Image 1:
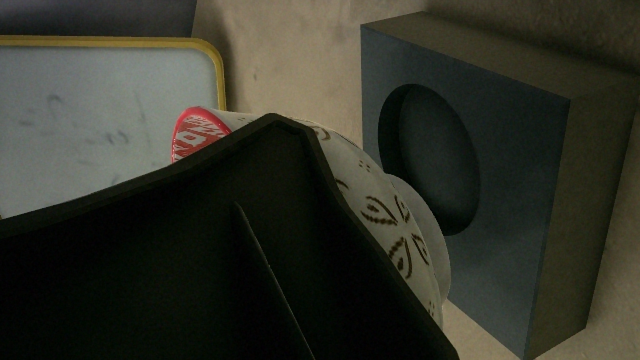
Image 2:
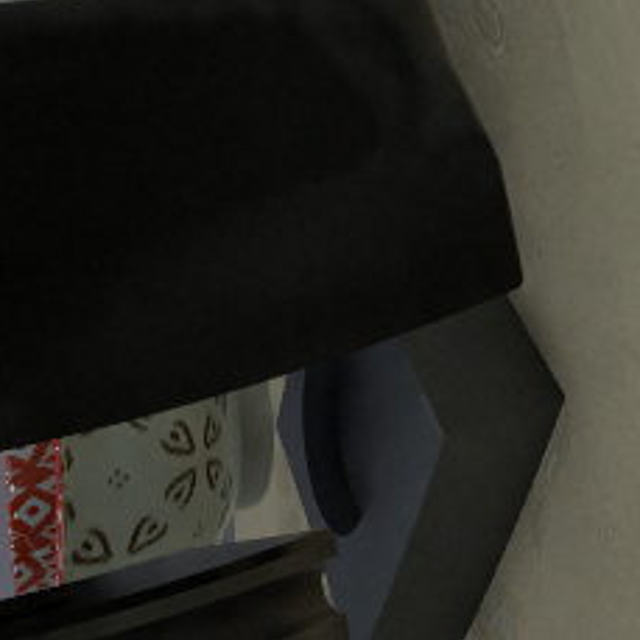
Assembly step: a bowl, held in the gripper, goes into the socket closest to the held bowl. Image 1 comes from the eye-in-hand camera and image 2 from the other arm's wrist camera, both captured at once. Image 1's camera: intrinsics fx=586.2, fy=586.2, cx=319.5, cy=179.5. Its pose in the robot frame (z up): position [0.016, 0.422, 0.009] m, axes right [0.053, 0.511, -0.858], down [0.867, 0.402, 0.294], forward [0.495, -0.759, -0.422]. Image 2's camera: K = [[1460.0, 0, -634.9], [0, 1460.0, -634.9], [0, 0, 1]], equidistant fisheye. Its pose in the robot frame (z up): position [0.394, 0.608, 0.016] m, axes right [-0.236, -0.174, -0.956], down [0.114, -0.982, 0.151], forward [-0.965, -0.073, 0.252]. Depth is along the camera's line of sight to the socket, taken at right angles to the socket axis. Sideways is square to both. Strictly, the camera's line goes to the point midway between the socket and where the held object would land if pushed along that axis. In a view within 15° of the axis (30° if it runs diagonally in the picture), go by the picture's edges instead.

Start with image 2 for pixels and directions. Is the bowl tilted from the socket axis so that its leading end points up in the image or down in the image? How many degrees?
0 degrees

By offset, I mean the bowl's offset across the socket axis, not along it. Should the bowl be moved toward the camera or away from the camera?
away from the camera

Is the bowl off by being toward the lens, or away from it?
Toward the lens, 27 mm.
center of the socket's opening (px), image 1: (423, 161)
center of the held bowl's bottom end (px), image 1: (403, 242)
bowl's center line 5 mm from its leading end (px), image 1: (391, 247)
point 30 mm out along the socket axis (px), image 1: (358, 184)
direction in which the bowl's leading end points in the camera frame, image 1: [0.86, -0.28, 0.42]
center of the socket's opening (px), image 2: (334, 434)
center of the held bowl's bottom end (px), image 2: (250, 418)
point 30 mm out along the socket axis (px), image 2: (231, 459)
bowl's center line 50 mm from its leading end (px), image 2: (61, 455)
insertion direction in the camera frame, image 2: [0.96, -0.15, -0.25]
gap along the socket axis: 31 mm
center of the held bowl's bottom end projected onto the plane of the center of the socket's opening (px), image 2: (361, 391)
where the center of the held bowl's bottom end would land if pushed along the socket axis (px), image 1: (472, 213)
